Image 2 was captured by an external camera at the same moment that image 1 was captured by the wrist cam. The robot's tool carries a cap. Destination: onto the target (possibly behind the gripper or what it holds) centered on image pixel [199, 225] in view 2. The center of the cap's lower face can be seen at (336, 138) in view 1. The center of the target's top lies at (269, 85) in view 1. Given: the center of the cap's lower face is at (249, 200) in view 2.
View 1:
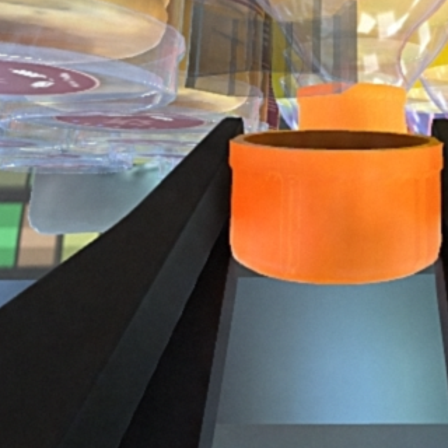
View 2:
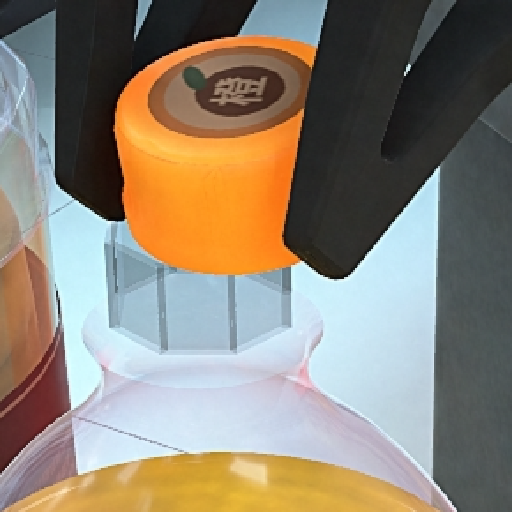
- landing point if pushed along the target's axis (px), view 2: (250, 252)
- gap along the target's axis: 7 mm

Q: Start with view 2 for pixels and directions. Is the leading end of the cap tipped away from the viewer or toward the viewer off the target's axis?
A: away

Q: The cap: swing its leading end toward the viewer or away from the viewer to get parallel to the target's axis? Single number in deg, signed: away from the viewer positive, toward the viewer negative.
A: -8.5
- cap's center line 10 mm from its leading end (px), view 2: (238, 135)
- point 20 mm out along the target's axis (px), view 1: (263, 233)
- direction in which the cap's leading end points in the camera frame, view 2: [0.10, 0.74, 0.67]
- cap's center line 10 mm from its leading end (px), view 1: (335, 210)

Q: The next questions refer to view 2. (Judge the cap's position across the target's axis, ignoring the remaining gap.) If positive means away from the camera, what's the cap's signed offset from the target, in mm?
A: -8 mm

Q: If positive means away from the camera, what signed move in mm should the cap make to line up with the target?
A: +8 mm
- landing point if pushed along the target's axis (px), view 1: (336, 88)

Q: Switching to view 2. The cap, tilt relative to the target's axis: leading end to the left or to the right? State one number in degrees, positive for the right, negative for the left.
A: 6.4

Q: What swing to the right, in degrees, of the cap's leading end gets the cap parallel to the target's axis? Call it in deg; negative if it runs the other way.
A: -6.4

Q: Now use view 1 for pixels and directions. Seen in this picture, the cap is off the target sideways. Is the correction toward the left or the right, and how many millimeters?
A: Toward the left, 10 mm

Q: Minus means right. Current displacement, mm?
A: -10 mm
